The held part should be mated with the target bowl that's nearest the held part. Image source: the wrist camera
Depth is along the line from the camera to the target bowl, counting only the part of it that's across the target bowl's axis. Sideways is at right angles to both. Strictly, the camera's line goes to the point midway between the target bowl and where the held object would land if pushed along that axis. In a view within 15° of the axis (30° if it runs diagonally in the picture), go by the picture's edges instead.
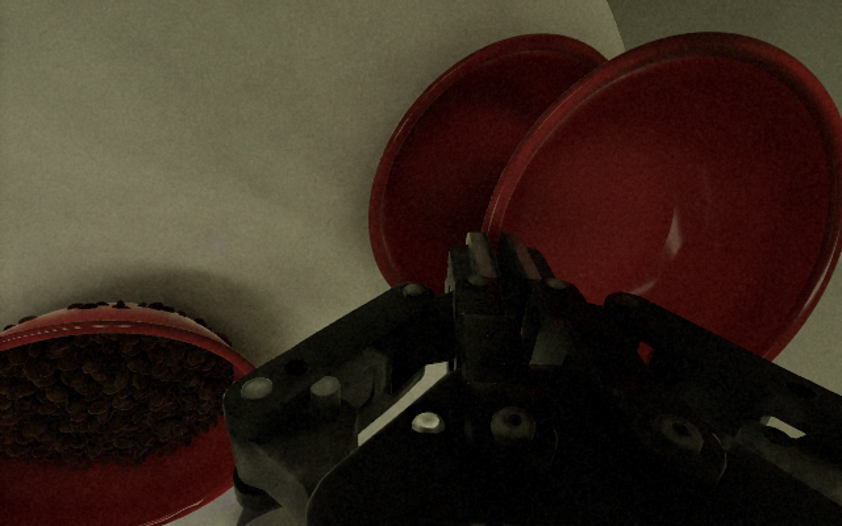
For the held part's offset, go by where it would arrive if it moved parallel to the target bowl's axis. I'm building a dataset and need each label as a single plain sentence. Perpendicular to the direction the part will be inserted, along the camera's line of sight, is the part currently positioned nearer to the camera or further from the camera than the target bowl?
It is positioned further from the camera.
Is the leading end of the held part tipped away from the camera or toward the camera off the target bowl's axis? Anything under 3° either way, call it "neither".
Away
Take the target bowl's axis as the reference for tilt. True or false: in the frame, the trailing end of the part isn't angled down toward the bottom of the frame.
True
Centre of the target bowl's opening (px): (513, 200)
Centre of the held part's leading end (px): (596, 224)
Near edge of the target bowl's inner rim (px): (409, 128)
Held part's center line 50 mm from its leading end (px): (661, 253)
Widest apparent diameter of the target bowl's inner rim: 298 px
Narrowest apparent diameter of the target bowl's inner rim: 210 px
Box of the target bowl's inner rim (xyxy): [378, 45, 627, 312]
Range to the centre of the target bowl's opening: 25.6 cm
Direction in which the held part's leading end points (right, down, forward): [-0.19, -0.32, 0.93]
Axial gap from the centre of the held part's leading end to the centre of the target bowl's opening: 33.8 mm
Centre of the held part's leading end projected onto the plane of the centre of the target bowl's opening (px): (555, 196)
